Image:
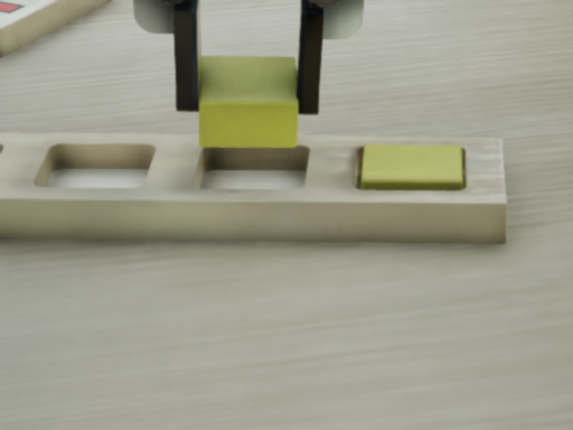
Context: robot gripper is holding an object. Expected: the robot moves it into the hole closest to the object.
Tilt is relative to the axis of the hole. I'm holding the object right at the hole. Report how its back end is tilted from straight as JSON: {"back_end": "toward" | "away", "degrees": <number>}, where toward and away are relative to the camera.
{"back_end": "toward", "degrees": 9}

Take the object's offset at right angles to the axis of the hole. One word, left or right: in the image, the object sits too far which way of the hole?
left

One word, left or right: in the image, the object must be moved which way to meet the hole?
right

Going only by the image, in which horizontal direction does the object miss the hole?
Leftward

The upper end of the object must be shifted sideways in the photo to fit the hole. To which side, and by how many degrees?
Left, 3°

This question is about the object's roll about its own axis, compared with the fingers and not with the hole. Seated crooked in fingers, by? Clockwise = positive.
-2°

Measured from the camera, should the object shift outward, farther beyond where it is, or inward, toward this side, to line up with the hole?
Inward

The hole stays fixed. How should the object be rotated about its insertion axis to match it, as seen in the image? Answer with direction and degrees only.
clockwise 6 degrees

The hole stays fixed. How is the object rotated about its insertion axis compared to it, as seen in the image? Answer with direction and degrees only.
counterclockwise 6 degrees
